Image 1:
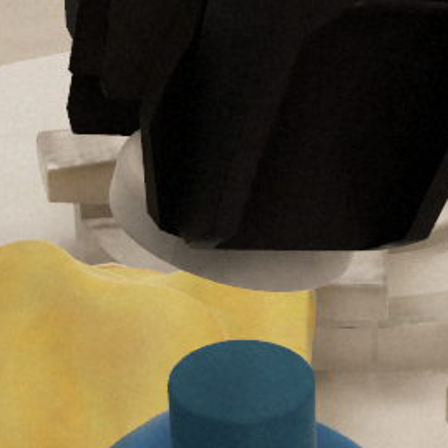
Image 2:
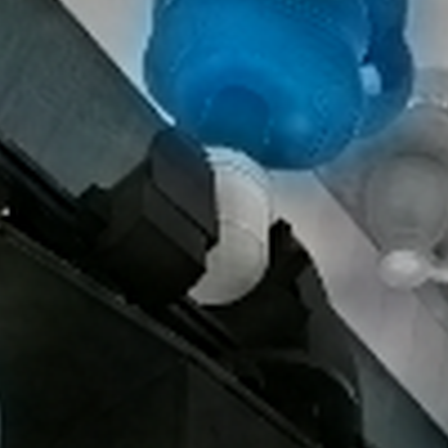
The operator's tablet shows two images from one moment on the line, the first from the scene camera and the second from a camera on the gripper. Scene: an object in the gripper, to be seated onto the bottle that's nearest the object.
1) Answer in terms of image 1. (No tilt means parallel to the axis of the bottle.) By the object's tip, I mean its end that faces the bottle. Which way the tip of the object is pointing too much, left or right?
It points too much to the left.

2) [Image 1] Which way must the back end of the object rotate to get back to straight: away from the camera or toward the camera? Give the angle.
Toward the camera, 3°

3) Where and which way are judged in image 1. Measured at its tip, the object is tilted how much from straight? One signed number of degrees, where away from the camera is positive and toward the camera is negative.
-3°

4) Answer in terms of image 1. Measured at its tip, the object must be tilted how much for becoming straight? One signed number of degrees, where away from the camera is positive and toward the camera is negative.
+3°

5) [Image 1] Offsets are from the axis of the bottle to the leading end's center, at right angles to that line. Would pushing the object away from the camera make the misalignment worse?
No

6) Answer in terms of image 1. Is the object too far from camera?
No

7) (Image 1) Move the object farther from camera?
Yes
